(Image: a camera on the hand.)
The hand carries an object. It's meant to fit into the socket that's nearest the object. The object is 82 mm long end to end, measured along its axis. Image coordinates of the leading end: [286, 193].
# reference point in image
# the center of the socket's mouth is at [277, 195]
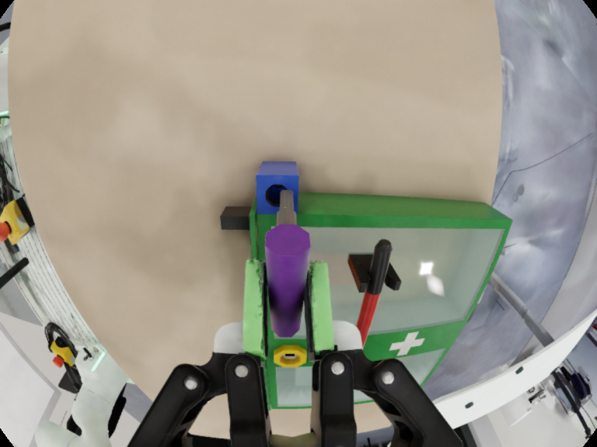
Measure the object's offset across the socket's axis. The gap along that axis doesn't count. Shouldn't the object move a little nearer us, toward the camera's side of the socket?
No

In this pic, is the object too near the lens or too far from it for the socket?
Too near

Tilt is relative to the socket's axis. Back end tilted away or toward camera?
away

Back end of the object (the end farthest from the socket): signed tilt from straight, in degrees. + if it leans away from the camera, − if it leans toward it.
16.9°

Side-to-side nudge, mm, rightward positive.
-6.1 mm

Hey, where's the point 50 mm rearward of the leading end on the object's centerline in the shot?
[286, 252]

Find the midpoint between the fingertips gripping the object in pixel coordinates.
[285, 271]

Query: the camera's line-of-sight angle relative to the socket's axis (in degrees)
19.0 degrees

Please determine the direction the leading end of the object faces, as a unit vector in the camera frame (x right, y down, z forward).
[-0.03, -0.67, 0.74]

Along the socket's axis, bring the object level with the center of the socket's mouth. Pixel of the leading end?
[286, 191]
